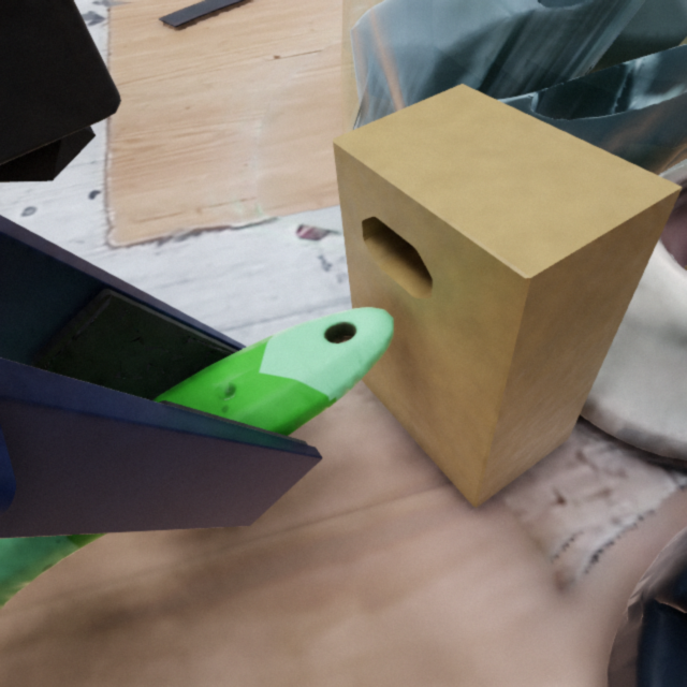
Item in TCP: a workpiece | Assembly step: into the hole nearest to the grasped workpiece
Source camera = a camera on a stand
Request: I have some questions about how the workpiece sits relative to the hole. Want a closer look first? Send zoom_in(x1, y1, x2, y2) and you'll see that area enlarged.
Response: zoom_in(190, 70, 560, 440)
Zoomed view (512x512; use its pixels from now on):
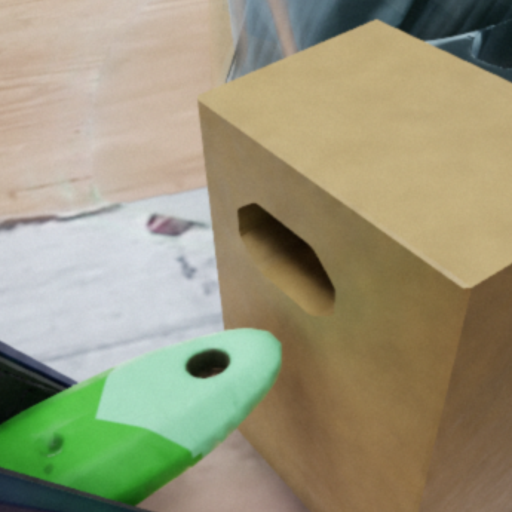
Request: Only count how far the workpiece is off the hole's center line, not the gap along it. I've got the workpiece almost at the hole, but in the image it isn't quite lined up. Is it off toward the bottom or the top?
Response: bottom
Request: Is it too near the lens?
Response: No
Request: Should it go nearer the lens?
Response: Yes
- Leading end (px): [275, 342]
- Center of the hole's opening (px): [283, 259]
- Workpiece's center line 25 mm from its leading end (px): [170, 403]
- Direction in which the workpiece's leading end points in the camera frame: [0.83, -0.48, 0.29]
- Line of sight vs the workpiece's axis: 67 degrees
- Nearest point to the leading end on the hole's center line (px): [262, 270]
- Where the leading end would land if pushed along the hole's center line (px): [295, 332]
